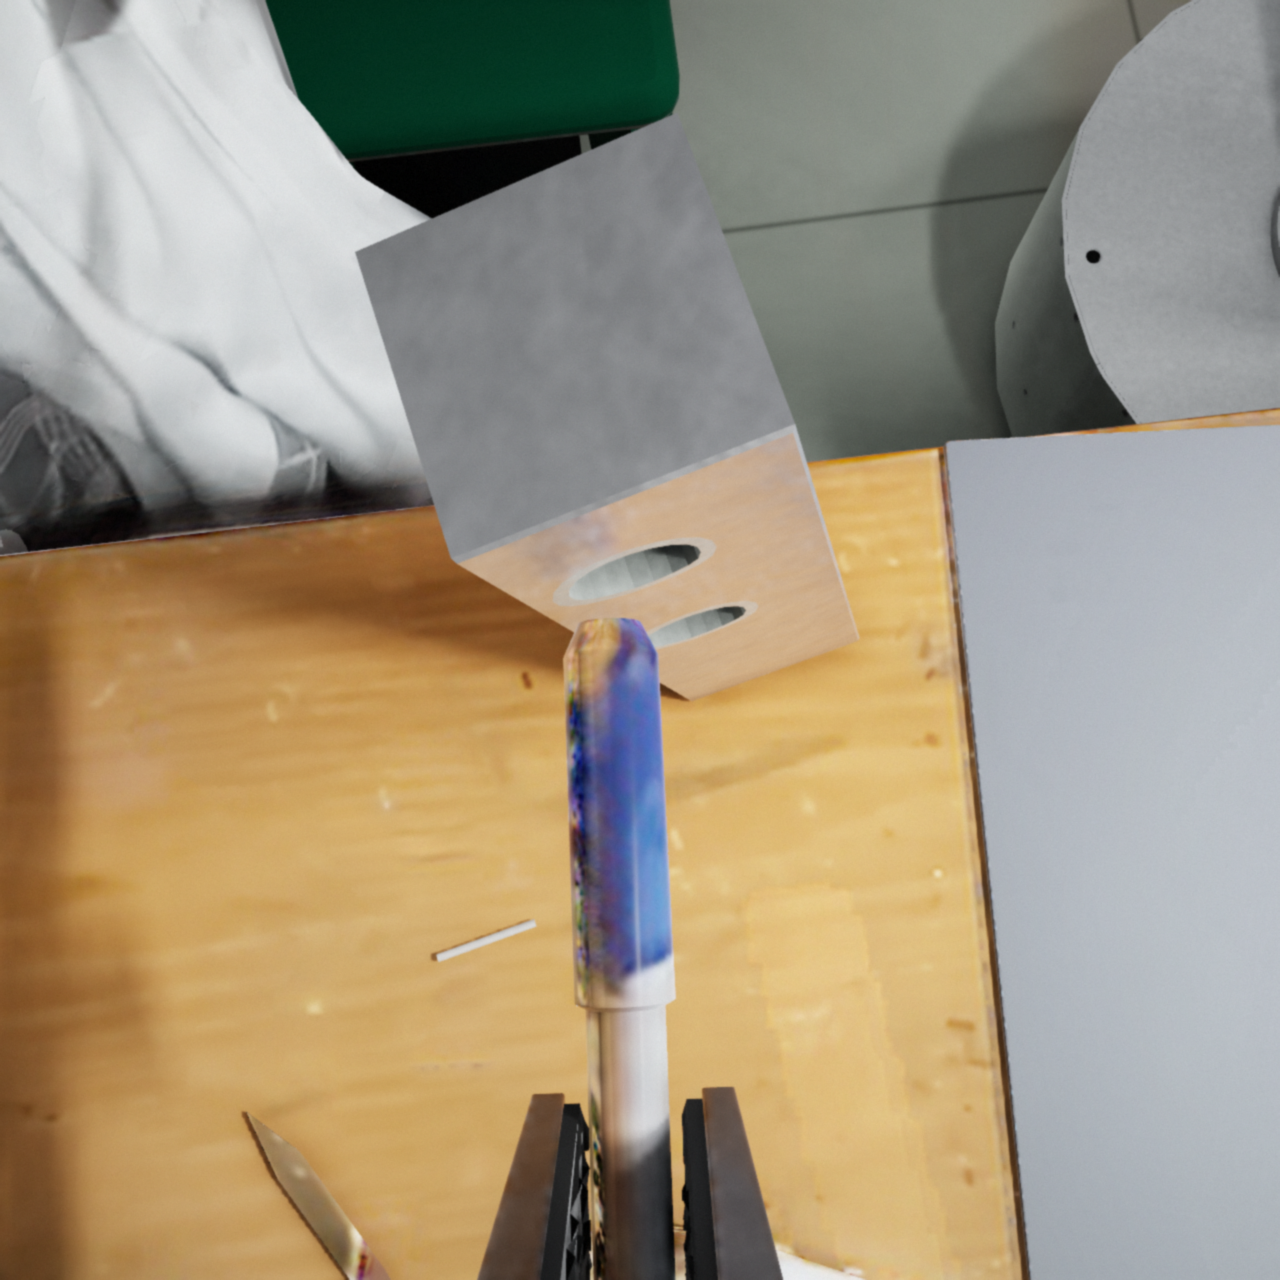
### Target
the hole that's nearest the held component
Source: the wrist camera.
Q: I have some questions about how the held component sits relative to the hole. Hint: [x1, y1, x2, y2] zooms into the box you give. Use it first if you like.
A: [340, 510, 840, 1010]
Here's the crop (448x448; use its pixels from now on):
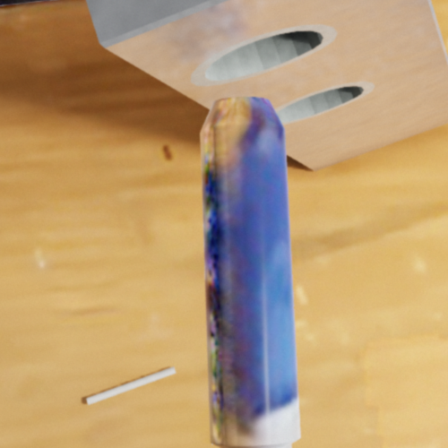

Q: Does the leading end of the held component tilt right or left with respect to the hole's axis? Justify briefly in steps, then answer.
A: Leading end at (241, 100)
30 mm back along its center line: (249, 316)
If it were straight, that would be at (310, 305)
The difference has a component of 62.3 px left
At about 7.33 px/mm, that's 62.3 / 7.33 = 8.5 mm
Its tail end leans asin(8.5 / 30) = 16° that way, so its leading end points right
Final answer: right

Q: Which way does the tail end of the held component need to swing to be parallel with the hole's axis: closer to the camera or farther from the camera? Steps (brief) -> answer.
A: If it were straight, the held component would be seen about 77° from end-on
It's seen about 82° from end-on
Its tail end leans 82 - 77 = 5° farther from the camera, so its leading end points closer to the camera
Final answer: closer
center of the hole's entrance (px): (264, 55)
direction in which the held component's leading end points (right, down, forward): [-0.04, -0.99, 0.12]
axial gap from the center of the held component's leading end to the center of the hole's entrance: 5.1 mm
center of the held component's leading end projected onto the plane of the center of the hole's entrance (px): (230, 67)
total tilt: 17°
